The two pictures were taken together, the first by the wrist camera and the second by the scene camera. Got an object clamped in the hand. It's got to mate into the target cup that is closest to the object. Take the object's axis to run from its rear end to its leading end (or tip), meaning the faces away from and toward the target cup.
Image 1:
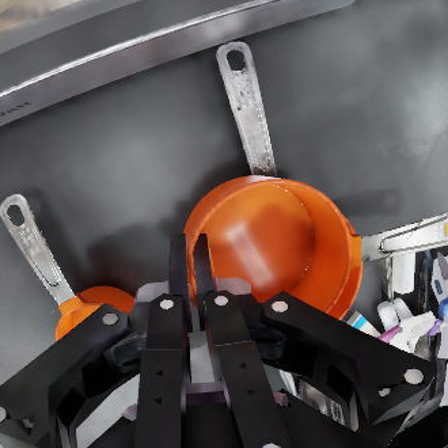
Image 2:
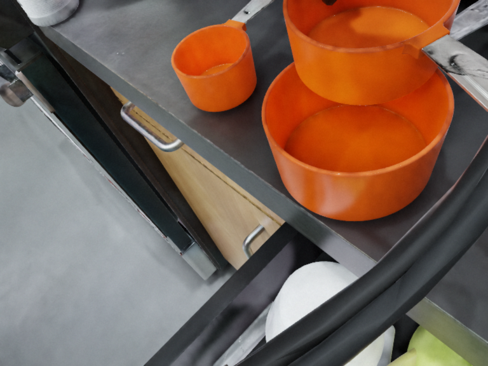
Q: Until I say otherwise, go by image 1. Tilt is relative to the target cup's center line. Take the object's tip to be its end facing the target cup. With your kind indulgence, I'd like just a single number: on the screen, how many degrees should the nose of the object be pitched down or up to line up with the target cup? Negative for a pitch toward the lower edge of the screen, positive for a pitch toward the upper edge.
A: -1.5°
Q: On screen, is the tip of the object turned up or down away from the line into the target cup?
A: up
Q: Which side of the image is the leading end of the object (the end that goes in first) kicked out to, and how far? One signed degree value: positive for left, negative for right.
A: 3.1°
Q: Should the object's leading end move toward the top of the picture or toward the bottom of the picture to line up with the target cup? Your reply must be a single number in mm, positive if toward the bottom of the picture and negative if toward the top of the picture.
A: 19.8
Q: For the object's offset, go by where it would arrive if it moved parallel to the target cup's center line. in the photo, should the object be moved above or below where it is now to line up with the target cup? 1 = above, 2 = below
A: 2
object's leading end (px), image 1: (252, 245)
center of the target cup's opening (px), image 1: (288, 276)
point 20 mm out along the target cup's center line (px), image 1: (301, 289)
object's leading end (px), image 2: (364, 53)
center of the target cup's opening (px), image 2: (351, 100)
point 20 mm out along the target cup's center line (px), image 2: (351, 67)
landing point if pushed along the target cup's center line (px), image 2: (364, 60)
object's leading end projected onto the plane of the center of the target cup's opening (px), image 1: (250, 243)
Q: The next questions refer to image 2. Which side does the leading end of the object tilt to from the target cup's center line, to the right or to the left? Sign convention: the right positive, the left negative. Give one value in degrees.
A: -0.4
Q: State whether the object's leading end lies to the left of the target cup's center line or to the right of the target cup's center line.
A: right
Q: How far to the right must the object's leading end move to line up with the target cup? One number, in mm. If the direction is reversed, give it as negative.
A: -5.7
